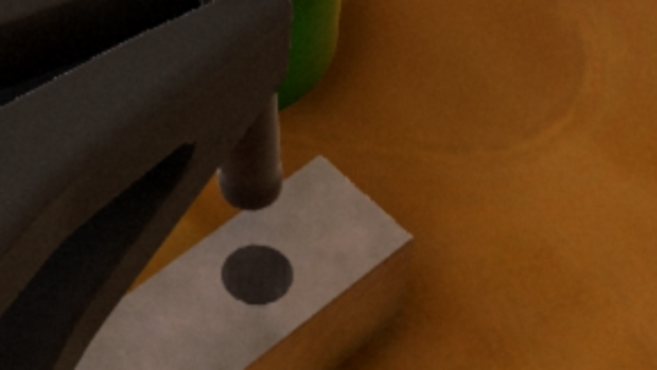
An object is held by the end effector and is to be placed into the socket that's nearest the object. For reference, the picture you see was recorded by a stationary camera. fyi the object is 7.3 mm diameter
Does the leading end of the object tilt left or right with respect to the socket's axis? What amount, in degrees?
right, 3 deg
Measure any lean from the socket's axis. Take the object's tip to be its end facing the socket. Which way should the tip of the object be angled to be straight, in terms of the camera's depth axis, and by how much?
Toward the camera, 12°
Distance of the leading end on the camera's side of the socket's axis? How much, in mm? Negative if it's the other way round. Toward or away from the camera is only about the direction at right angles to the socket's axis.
-0.2
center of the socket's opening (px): (257, 274)
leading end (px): (251, 183)
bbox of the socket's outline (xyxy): [221, 244, 293, 305]
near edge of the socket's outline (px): (256, 305)
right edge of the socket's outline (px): (293, 276)
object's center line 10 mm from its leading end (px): (247, 147)
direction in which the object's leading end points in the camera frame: [-0.12, 0.31, 0.94]
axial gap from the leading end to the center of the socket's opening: 19.1 mm
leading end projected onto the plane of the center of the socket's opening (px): (248, 272)
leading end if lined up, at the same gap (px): (261, 186)
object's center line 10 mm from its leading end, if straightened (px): (252, 131)
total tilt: 12 deg
